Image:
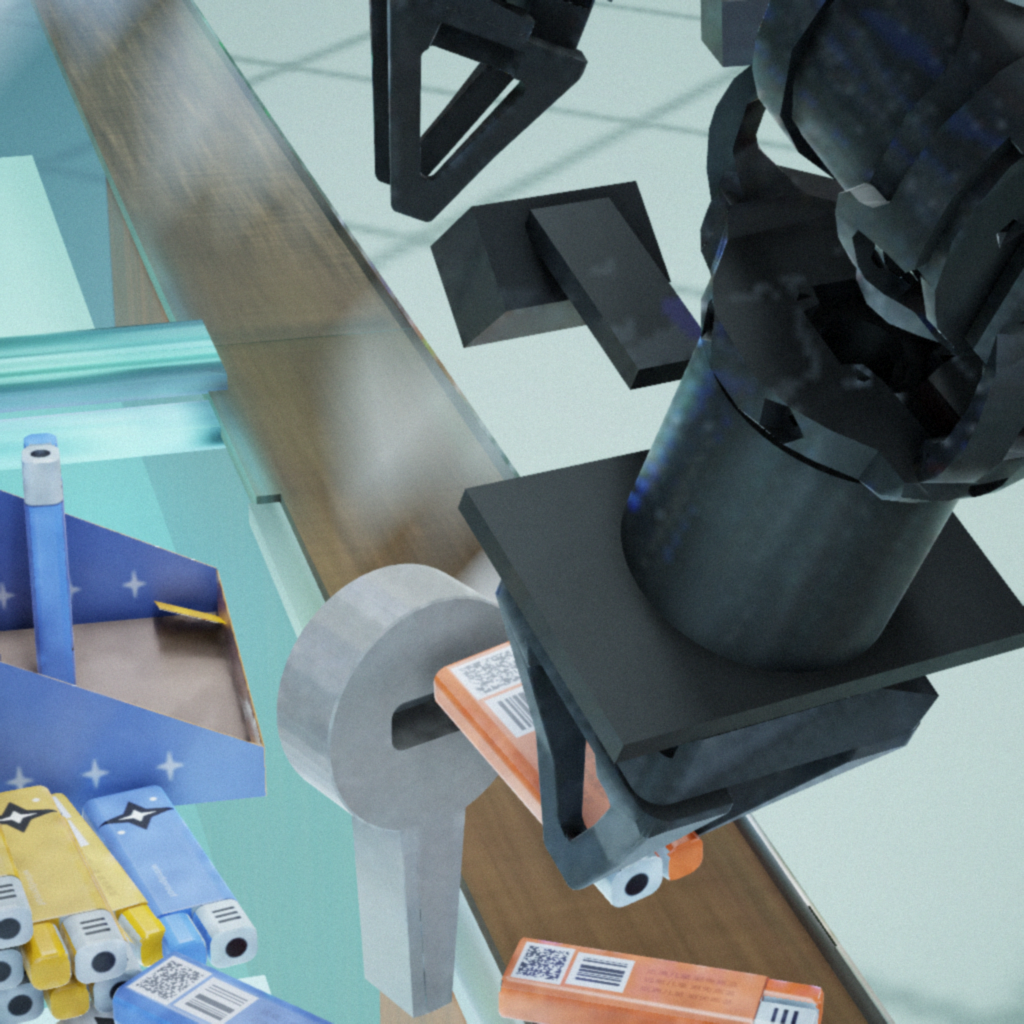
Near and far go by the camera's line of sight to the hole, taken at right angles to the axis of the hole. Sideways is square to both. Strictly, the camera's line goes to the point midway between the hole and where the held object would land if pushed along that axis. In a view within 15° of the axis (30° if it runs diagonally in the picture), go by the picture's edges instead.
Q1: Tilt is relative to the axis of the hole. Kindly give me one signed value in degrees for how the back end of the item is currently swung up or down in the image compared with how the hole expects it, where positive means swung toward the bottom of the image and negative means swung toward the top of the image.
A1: +11°
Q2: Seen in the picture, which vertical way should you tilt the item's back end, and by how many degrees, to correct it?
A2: Up, 11°
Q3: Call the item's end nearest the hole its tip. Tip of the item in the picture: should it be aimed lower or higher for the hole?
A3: lower
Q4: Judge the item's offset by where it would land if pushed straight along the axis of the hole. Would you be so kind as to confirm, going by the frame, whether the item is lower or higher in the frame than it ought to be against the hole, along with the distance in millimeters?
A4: Higher, 15.0 mm
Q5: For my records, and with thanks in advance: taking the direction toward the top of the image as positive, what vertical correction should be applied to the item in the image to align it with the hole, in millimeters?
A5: -15.0 mm
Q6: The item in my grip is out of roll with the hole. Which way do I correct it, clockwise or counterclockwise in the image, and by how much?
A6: Clockwise, by 9°.
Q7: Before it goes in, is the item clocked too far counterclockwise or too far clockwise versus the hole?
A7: counterclockwise
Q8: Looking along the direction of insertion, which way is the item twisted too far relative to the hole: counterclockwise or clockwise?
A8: counterclockwise
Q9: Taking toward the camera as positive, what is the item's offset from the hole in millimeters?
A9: 9.6 mm
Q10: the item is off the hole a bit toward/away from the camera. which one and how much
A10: toward, 9.6 mm
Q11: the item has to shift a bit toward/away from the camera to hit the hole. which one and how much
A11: away, 9.6 mm
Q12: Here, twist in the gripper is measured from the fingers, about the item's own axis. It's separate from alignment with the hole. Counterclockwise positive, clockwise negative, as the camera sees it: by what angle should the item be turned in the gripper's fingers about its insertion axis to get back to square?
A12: -10°
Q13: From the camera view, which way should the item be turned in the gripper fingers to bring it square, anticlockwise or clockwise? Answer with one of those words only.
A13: clockwise
